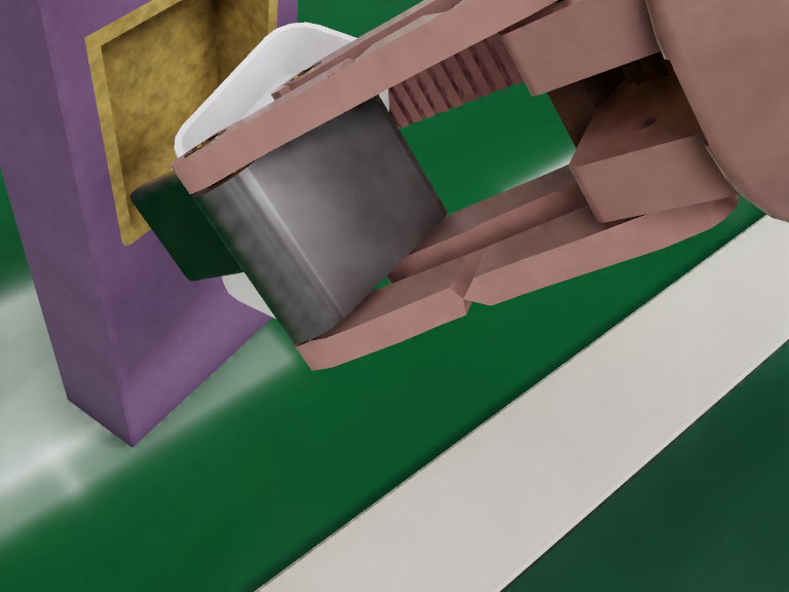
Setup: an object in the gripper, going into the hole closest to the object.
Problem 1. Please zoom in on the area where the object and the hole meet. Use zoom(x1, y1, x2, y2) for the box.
zoom(0, 0, 470, 470)
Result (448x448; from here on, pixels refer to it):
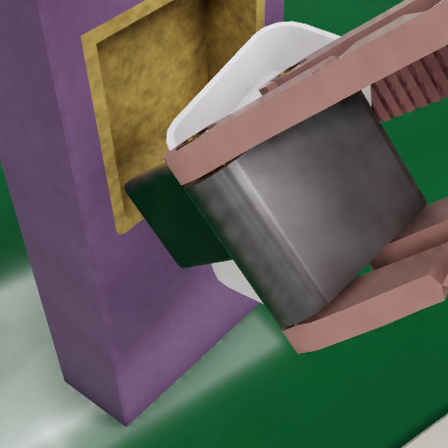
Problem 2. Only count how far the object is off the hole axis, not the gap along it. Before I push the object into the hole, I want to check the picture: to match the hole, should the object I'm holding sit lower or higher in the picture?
higher
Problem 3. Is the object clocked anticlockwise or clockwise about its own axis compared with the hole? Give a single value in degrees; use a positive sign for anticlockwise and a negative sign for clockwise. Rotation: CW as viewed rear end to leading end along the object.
10
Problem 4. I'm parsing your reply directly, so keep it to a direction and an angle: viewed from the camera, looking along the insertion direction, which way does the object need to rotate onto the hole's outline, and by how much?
clockwise 10°
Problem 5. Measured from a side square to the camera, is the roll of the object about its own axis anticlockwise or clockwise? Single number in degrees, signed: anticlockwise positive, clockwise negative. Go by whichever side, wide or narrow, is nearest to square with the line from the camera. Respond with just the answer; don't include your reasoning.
-34
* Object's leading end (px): [235, 151]
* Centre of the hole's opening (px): [189, 90]
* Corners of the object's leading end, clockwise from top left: [264, 22], [291, 164], [208, 267], [160, 133]
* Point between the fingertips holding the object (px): [250, 154]
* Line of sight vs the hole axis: 56°
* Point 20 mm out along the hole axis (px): [256, 129]
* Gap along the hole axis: 17.7 mm
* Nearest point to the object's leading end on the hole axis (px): [248, 124]
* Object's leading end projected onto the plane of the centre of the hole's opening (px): [176, 117]
